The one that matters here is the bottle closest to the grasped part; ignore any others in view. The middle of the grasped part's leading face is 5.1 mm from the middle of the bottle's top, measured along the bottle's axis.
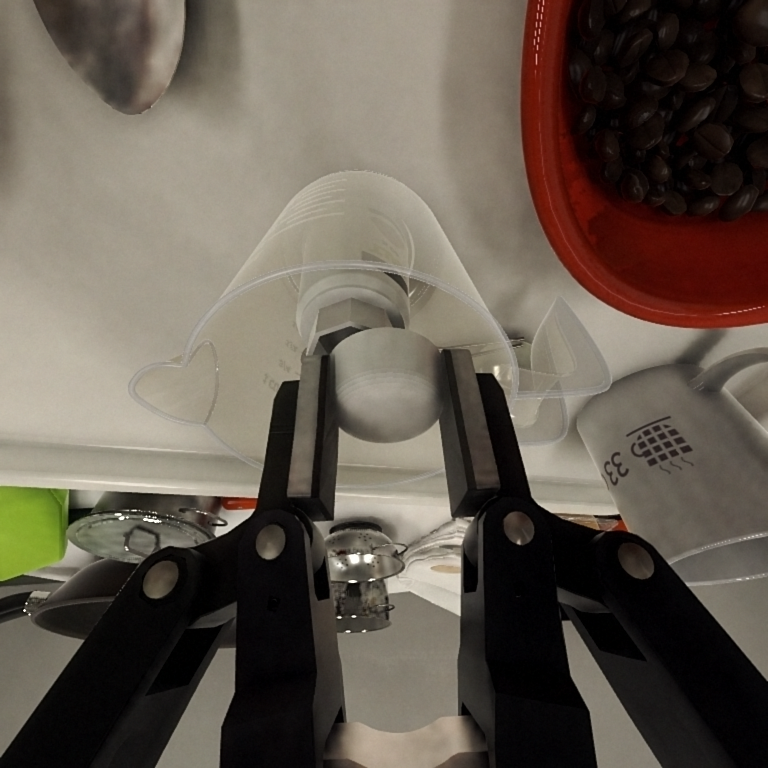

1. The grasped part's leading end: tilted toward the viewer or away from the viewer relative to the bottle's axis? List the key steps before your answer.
If it were straight, the grasped part would be seen about 44° from end-on
It's seen about 48° from end-on
Its back end leans 48 - 44 = 4° away from the viewer, so its leading end points toward the viewer
=> toward

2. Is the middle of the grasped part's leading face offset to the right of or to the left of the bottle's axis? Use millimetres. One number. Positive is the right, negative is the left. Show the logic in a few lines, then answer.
Leading end at (384, 371), bottle at (351, 359)
Gap along the axis ≈ 5.1 mm
Pushed straight on, it lands at (384, 359)
Its miss has a component of 32.4 px to the right
Scale that way ≈ 3.49 px/mm
Offset = 32.4 / 3.49 = 9.3 mm
=> +9.3

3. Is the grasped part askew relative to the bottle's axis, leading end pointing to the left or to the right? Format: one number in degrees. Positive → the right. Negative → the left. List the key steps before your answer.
Leading end at (384, 371)
10 mm back along its center line: (386, 400)
If it were straight, that would be at (386, 398)
The difference has a component of 0.4 px to the right
At about 3.86 px/mm, that's 0.4 / 3.86 = 0.1 mm
Its back end leans asin(0.1 / 10) = 1° that way, so its leading end points to the left
=> -1
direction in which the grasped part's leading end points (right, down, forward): [-0.04, -0.77, 0.64]
